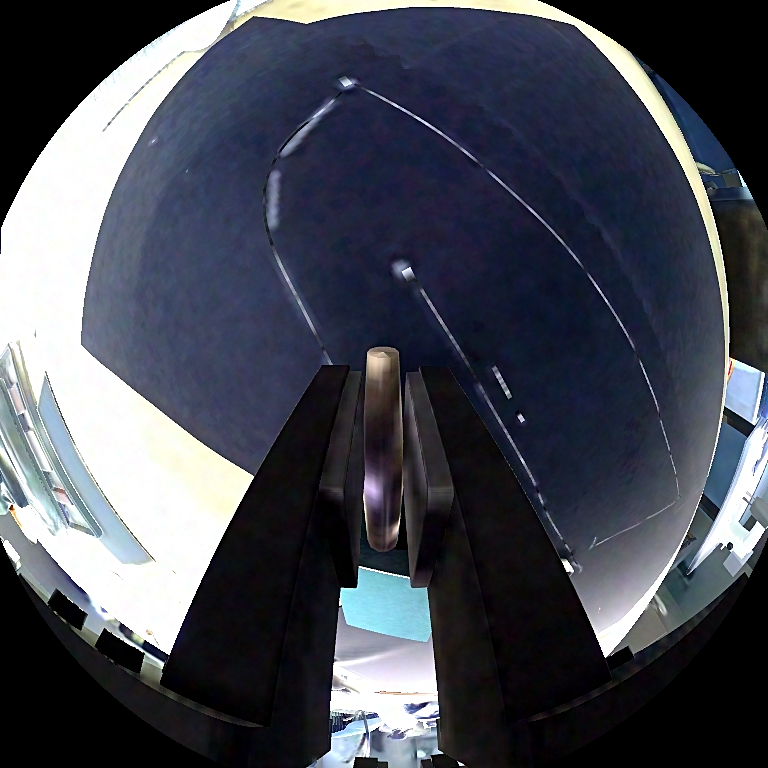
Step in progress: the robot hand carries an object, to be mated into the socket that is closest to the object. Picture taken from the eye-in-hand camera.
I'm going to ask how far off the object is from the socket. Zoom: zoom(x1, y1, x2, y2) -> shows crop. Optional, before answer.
zoom(330, 440, 480, 590)
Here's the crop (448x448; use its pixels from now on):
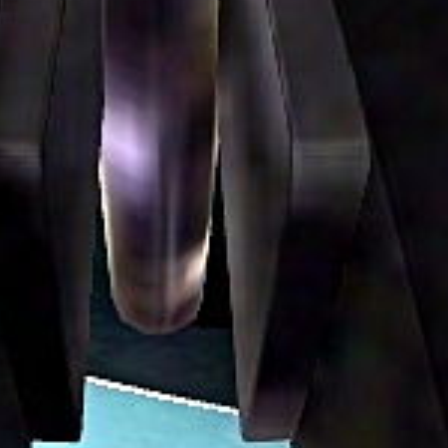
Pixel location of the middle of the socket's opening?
(213,287)
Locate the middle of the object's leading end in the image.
(157,296)
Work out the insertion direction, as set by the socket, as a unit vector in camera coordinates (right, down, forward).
[0.00, 0.94, 0.34]
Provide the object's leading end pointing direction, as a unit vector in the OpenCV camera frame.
[0.00, 0.88, 0.47]
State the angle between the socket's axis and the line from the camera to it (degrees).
39
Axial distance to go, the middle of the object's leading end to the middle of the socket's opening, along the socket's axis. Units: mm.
1.3 mm
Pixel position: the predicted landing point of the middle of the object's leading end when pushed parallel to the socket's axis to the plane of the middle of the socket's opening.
(157,303)
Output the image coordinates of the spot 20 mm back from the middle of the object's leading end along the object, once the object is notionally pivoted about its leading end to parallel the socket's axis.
(157,178)
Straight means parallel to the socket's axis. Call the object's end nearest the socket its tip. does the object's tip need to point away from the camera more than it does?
no
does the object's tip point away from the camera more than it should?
yes
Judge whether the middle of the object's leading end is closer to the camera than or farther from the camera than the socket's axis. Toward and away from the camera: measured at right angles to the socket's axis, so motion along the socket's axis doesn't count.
closer
